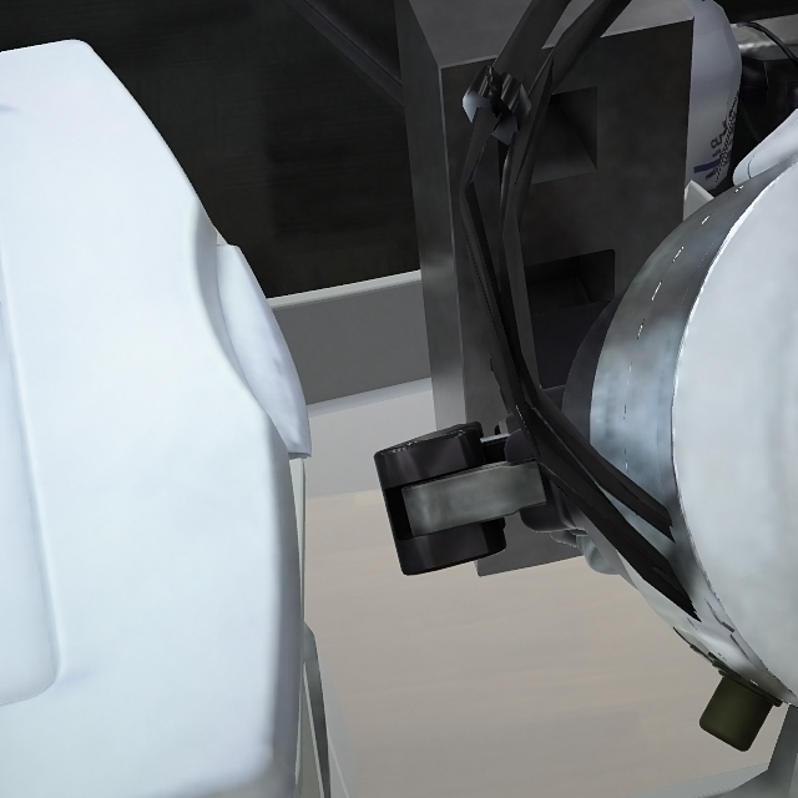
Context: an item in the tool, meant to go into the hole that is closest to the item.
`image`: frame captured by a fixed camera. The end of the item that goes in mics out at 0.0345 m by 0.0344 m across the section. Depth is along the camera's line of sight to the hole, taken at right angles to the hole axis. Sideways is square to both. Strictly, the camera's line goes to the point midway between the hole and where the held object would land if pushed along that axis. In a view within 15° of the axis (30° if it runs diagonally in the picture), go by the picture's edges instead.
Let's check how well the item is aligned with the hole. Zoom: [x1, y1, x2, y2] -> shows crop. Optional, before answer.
[420, 200, 680, 460]
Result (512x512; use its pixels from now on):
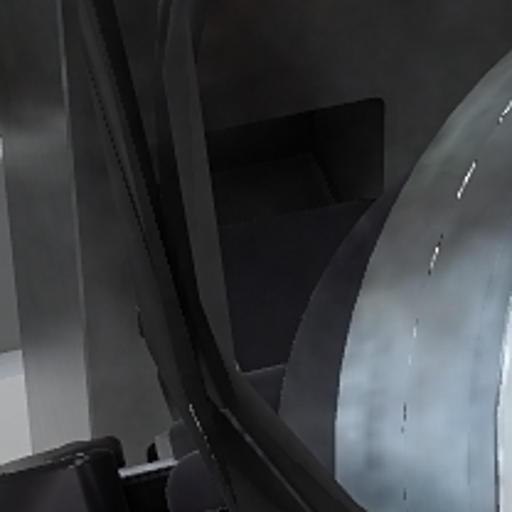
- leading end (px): [274, 285]
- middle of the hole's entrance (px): [259, 221]
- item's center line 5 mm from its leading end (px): [284, 311]
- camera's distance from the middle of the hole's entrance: 43.8 cm
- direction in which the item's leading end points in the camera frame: [-0.25, -0.78, 0.58]
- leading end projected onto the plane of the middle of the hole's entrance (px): [262, 258]
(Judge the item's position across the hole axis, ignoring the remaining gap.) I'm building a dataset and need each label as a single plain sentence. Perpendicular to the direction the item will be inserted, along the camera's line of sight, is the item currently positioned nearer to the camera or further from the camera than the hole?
It is positioned further from the camera.
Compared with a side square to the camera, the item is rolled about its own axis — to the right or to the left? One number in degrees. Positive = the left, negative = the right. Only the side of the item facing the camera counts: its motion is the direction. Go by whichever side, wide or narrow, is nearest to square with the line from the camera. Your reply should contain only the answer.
-19
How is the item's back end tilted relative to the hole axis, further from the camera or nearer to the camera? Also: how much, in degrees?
further, 10°
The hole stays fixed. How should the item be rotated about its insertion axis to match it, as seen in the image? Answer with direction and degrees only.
counterclockwise 3 degrees
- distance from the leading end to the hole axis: 7.3 mm
